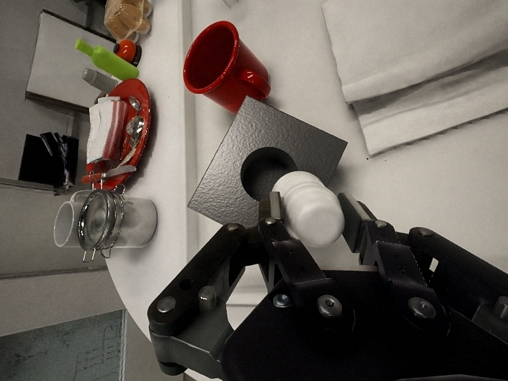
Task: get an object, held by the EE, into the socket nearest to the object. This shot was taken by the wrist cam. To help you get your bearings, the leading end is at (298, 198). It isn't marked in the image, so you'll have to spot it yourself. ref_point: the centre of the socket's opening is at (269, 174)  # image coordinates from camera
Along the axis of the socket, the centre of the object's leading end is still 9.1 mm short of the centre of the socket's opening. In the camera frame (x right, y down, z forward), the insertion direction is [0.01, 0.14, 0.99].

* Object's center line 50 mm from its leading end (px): (311, 214)
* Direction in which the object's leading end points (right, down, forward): [0.02, -0.17, 0.99]

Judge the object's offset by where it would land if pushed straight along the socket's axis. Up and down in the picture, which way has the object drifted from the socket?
Down
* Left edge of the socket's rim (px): (240, 174)
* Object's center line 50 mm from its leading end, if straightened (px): (311, 190)
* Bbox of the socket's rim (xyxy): [240, 146, 297, 203]

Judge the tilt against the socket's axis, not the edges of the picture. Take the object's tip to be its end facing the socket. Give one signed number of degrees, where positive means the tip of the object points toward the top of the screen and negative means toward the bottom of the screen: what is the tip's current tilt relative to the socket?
17

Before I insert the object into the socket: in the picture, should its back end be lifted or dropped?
Lifted
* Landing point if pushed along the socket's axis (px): (296, 199)
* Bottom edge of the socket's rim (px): (269, 203)
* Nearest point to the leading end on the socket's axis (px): (269, 172)
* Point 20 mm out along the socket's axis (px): (270, 169)
